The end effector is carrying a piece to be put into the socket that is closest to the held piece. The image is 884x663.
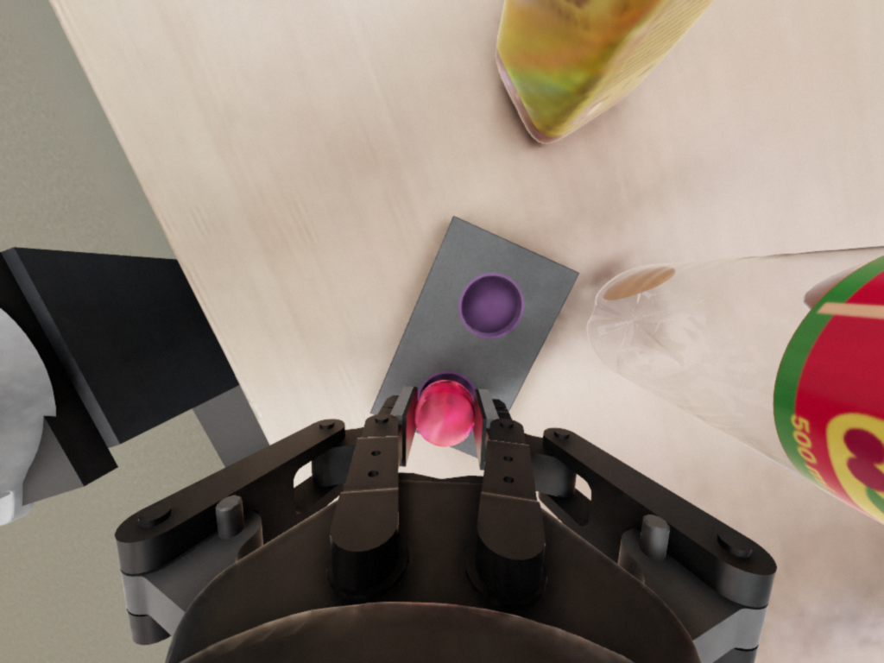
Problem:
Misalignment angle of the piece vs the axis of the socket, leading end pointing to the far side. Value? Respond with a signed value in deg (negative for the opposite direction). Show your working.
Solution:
If it were straight, the piece would be seen about 24° from end-on
It's seen about 20° from end-on
Its rear end leans 24 - 20 = 4° to the near side, so its leading end points to the far side
Answer: 4
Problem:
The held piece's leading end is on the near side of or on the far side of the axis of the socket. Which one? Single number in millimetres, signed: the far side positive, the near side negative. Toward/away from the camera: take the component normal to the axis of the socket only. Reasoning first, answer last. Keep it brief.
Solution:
Leading end at (445, 407), socket at (447, 400)
Gap along the axis ≈ 13.7 mm
Pushed straight in, it lands at (445, 397)
Its miss has a component of 3.3 px to the near side
Scale that way ≈ 1.63 px/mm
Offset = 3.3 / 1.63 = 2.0 mm
Answer: -2.0
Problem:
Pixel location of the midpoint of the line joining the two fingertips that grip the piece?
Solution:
(445, 411)
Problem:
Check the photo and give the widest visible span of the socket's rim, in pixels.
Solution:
57
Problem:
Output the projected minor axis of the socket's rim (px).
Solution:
54
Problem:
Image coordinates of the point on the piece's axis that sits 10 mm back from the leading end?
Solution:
(445, 414)
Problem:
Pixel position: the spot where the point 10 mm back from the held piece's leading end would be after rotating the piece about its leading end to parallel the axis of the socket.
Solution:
(445, 415)
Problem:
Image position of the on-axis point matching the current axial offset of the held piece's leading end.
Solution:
(446, 410)
